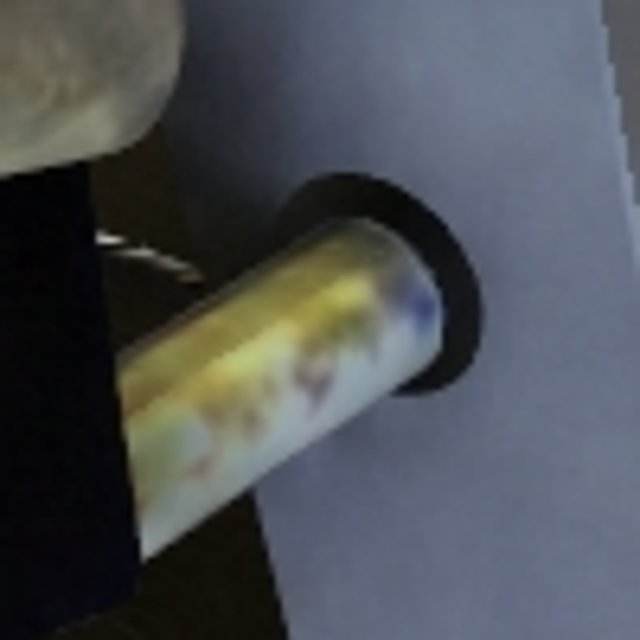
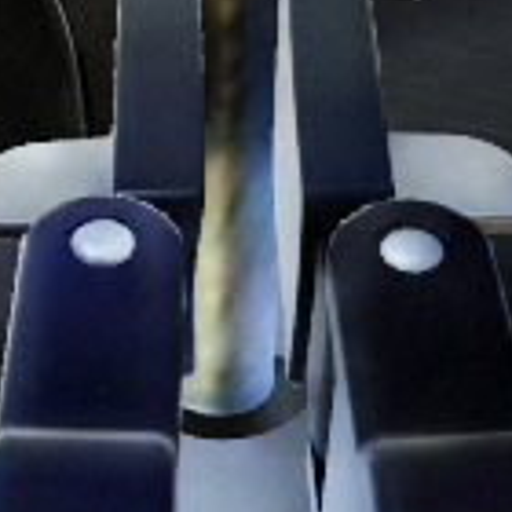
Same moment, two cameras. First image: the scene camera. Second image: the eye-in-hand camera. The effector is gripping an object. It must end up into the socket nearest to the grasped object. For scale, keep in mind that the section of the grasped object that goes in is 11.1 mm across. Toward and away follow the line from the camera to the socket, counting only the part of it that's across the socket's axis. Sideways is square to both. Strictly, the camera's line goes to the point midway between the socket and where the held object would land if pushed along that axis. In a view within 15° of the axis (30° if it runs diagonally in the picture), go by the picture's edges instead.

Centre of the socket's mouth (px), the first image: [375, 285]
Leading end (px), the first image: [386, 288]
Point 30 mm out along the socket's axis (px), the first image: [101, 519]
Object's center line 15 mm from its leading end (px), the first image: [223, 395]
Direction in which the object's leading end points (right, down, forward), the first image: [0.69, -0.45, 0.57]
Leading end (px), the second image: [218, 390]
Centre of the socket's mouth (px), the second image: [235, 394]
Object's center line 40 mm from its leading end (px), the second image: [231, 49]
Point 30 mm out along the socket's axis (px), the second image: [193, 149]
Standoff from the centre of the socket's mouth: 0.0011 m
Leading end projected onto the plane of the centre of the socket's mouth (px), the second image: [219, 398]
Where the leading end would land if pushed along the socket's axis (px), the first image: [394, 280]
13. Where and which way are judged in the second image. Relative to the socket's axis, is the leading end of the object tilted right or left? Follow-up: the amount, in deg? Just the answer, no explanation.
Left, 10°
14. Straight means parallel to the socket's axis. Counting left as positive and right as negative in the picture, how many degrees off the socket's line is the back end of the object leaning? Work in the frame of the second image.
-10°
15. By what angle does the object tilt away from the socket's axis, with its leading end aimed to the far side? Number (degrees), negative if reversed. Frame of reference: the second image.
1
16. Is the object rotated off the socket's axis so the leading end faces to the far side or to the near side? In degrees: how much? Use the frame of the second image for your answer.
Far side, 1°
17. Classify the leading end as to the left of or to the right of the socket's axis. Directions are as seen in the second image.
Left
